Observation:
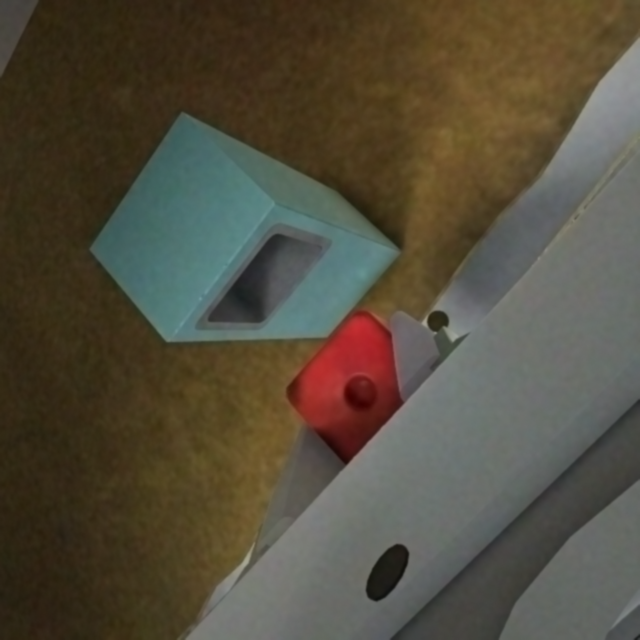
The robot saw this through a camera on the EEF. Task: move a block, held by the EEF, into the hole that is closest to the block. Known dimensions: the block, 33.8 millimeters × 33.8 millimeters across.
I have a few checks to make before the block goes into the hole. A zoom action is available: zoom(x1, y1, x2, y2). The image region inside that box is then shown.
zoom(160, 170, 470, 480)
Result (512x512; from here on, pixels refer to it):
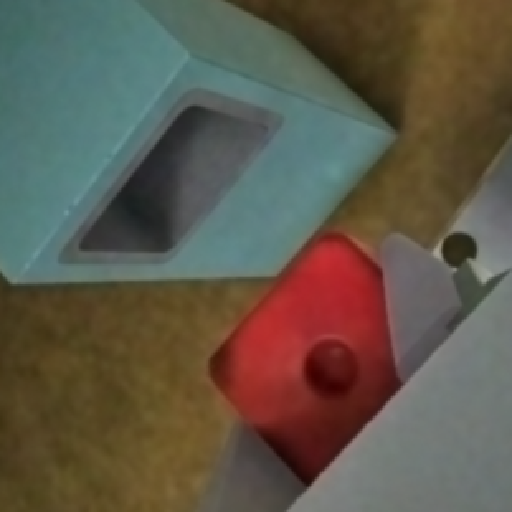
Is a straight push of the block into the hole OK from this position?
Not yet. Roll the block 9° counterclockwise, as seen from its tail end. Then slide it straight in.
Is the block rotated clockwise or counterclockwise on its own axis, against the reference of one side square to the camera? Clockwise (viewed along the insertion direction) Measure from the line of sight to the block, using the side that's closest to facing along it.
counterclockwise
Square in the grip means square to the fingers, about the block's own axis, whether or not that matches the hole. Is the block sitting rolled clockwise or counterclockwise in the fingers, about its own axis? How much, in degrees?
clockwise, 5°
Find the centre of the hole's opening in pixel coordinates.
(178, 185)
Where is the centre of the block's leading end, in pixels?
(290, 302)
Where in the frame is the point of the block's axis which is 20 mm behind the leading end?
(368, 381)
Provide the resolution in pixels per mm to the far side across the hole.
2.2
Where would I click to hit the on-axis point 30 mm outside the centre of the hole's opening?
(282, 295)
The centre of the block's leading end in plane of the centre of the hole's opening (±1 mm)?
no
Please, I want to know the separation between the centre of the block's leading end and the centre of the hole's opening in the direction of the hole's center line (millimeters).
32.0 mm
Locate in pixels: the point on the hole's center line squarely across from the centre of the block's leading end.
(290, 302)
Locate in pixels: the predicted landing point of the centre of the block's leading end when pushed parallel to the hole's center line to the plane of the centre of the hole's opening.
(178, 185)
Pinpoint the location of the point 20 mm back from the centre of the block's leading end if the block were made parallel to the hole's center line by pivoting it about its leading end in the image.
(366, 382)
